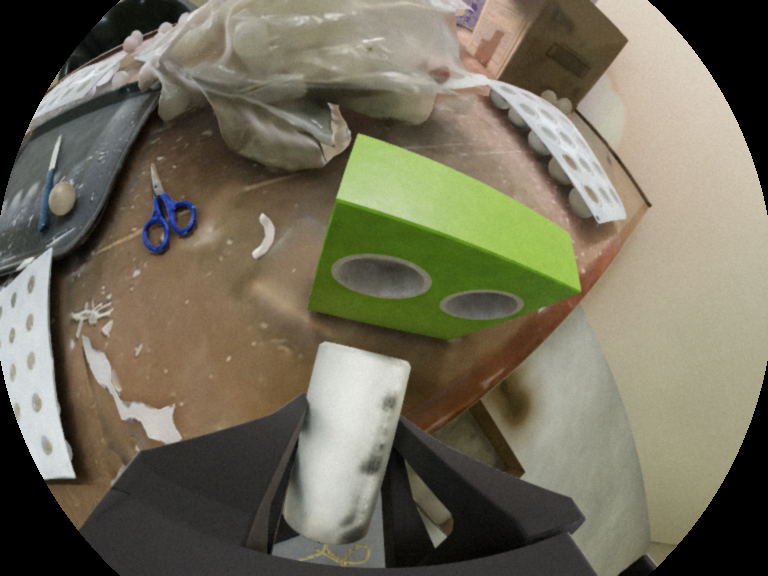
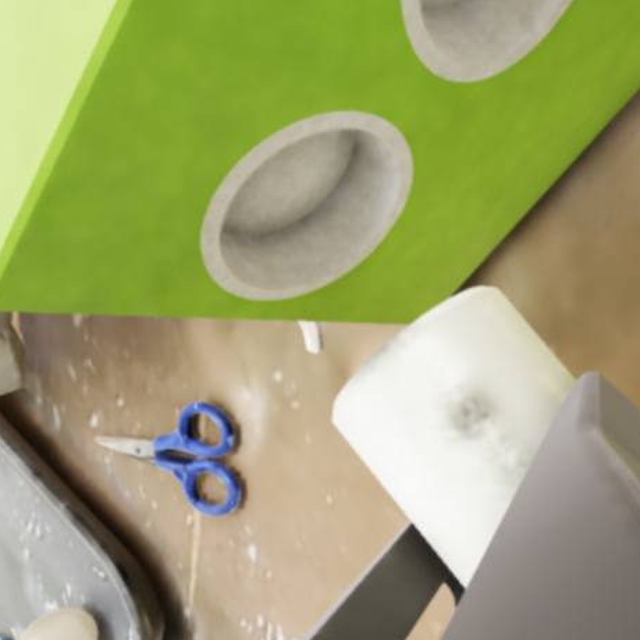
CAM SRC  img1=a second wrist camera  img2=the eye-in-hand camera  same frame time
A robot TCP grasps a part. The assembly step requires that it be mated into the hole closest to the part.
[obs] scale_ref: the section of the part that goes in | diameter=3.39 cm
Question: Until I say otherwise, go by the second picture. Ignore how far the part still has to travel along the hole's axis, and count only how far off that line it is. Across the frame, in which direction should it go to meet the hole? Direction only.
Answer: right
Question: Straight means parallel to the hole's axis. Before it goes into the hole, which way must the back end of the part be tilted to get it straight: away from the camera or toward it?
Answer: The back end must be tilted 8° toward the camera.
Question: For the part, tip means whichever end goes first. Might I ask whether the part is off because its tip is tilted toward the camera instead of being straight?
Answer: Yes
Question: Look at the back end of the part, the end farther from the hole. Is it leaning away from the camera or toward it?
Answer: Away
